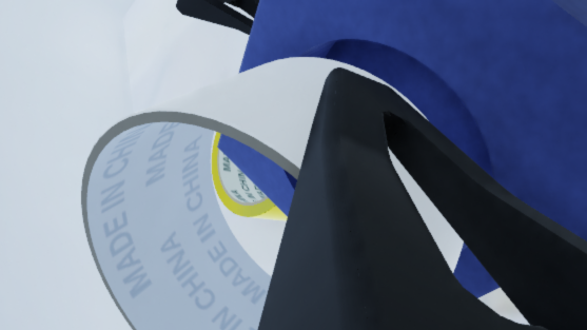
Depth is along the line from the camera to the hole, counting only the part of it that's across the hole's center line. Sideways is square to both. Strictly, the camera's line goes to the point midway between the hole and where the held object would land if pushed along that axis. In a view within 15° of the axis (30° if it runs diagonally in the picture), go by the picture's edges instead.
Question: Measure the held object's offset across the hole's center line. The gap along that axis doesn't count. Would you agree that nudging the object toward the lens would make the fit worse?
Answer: Yes
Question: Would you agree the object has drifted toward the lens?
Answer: Yes
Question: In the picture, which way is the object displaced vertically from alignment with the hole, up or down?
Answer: Up
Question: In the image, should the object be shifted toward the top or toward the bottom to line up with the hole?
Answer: Toward the bottom
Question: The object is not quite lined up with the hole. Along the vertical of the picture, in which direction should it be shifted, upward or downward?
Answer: Downward
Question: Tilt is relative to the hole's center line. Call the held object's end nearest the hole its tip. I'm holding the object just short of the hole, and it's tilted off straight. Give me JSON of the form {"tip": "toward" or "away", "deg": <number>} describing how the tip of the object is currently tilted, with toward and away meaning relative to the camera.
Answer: {"tip": "away", "deg": 13.6}
